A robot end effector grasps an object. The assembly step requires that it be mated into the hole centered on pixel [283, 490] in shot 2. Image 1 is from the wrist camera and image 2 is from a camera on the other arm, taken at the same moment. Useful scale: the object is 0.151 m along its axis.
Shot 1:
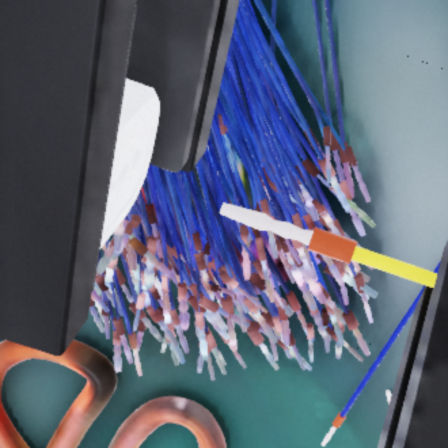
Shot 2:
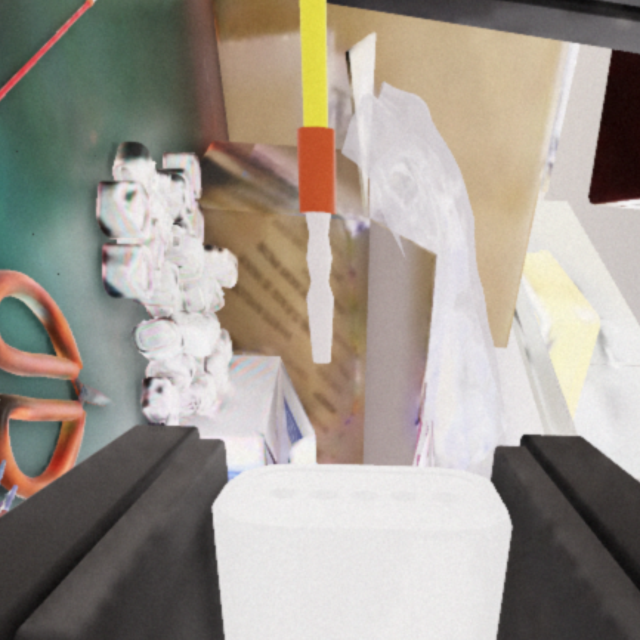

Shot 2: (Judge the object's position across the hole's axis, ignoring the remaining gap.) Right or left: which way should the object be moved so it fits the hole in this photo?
left
